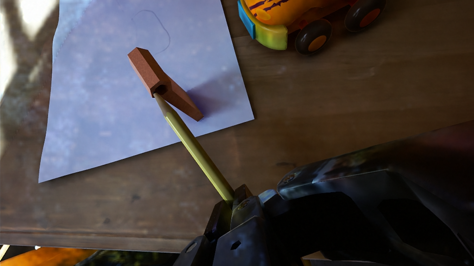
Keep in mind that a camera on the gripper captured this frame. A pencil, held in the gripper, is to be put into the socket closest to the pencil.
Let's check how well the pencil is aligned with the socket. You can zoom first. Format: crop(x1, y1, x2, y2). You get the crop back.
crop(110, 30, 210, 130)
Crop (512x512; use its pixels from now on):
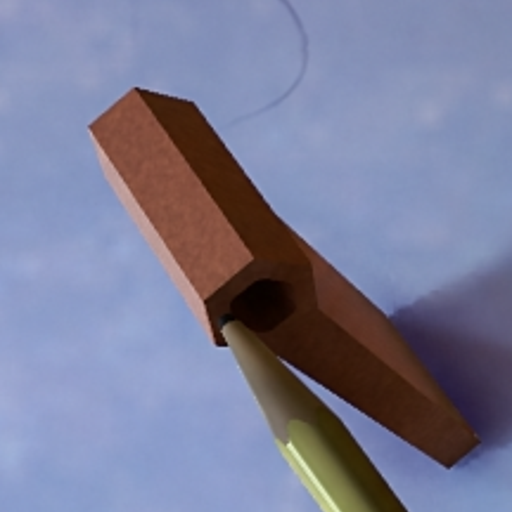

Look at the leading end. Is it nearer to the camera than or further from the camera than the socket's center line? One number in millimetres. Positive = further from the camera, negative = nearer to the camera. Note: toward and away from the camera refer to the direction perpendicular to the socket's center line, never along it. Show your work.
Leading end at (222, 315), socket at (264, 306)
Gap along the axis ≈ 1.5 mm
Pushed straight in, it lands at (217, 306)
Its miss has a component of 22.4 px nearer to the camera
Scale that way ≈ 6.35 px/mm
Offset = 22.4 / 6.35 = 3.5 mm
Final answer: -3.5

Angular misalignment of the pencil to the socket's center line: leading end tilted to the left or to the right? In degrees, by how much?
Left, 2°

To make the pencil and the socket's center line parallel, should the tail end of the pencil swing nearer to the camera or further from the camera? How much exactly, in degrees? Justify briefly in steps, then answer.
If it were straight, the pencil would be seen about 47° from end-on
It's seen about 66° from end-on
Its tail end leans 66 - 47 = 19° further from the camera, so its leading end points nearer to the camera
Final answer: Nearer, 19°
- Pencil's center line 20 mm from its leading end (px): (325, 456)
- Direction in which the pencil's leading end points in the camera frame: [-0.59, -0.80, 0.03]
